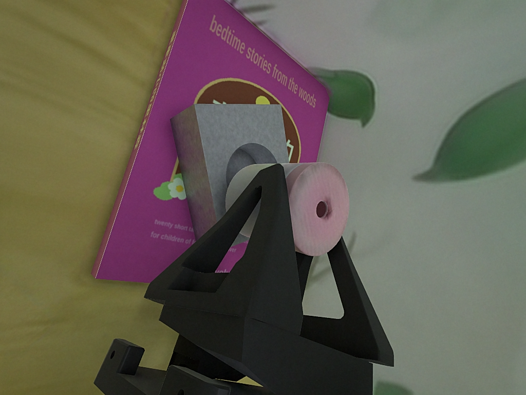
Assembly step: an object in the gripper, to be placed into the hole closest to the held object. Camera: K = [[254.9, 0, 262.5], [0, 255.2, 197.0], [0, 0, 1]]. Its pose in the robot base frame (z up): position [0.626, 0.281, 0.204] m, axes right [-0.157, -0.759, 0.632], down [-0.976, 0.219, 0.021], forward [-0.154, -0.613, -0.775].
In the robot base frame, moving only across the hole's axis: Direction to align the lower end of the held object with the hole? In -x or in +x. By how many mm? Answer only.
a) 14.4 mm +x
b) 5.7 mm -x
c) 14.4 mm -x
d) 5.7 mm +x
a

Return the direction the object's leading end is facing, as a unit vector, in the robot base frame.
[0.04, -0.03, -1.00]

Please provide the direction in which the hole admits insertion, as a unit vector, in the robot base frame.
[0.00, 0.00, -1.00]

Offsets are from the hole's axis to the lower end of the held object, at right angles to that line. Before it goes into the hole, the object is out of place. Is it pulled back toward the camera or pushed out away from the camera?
Pulled back

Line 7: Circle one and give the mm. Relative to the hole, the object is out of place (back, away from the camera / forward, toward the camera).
Forward, toward the camera, 9.2 mm

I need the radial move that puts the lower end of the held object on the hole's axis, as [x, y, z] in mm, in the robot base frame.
[14.4, -12.1, 0.0]

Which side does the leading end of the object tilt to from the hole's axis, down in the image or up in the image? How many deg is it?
up, 3 deg

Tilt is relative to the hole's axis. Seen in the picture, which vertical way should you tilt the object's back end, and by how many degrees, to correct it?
Up, 3°

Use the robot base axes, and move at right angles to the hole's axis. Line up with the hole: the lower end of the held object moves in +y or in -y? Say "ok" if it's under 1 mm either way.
-y

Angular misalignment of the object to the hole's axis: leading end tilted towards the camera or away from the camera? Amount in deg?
away, 1 deg

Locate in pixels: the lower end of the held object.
(256, 200)

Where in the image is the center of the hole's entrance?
(255, 177)

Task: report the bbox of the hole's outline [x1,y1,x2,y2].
[226, 143, 280, 211]

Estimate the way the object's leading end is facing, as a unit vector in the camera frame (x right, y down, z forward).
[-0.61, -0.07, 0.79]

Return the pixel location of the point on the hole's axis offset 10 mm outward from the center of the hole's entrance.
(264, 176)

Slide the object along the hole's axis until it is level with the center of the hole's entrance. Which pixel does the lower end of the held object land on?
(245, 200)
